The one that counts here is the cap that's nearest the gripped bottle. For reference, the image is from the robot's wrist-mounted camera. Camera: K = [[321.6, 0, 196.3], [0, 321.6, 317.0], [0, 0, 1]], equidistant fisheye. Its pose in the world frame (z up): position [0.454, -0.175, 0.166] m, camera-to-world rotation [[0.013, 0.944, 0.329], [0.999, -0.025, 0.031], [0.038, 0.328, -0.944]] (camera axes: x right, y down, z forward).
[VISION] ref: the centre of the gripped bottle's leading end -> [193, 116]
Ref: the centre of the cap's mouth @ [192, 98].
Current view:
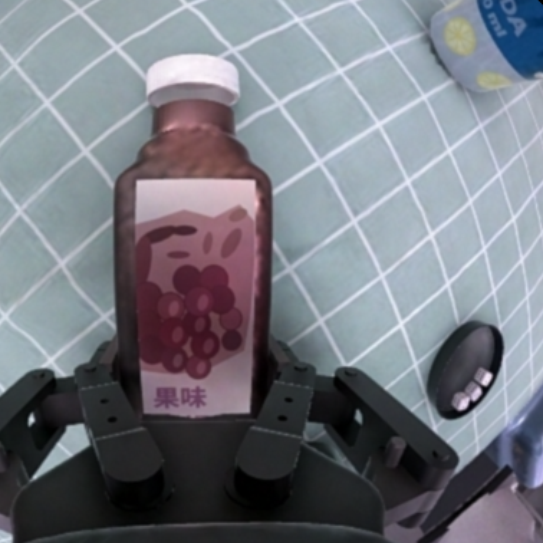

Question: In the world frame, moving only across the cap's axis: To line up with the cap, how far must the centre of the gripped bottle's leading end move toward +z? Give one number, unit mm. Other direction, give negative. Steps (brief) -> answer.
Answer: Move to the right ≈ 0.0 mm, along [0.00, 1.00, 0.03]
Move further from the camera ≈ 1.9 mm, along [0.00, 0.03, -1.00]
z: 0.0 × 0.03 + 1.9 × -1.0 = -1.9 mm
Answer: -1.9
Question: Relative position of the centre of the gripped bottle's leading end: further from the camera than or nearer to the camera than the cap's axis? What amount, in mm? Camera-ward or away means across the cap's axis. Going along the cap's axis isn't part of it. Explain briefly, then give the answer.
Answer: Leading end at [193, 116], cap at [192, 98]
Gap along the axis ≈ 9.6 mm
Pushed straight in, it lands at [193, 97]
Its miss has a component of 1.4 px nearer to the camera
Scale that way ≈ 0.72 px/mm
Offset = 1.4 / 0.72 = 1.9 mm
Answer: 1.9 mm nearer
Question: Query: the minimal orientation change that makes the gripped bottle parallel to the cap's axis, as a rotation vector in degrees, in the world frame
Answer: [0, 9, 1]
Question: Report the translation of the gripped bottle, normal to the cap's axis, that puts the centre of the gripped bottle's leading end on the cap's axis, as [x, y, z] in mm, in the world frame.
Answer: [0.0, 0.0, -1.9]
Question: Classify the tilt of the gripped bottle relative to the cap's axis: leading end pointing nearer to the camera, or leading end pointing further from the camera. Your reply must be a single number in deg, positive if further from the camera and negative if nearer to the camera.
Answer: 9
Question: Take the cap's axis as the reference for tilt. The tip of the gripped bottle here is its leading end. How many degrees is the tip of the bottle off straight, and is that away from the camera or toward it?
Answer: 9°, away from the camera
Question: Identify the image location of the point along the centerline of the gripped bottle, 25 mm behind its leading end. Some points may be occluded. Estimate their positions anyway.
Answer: [193, 169]
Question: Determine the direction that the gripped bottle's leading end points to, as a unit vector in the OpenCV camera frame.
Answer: [-0.01, -0.98, -0.18]
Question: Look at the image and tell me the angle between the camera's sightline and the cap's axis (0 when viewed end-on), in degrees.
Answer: 70
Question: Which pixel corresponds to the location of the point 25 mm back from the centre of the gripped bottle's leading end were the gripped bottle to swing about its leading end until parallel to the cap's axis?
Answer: [194, 171]
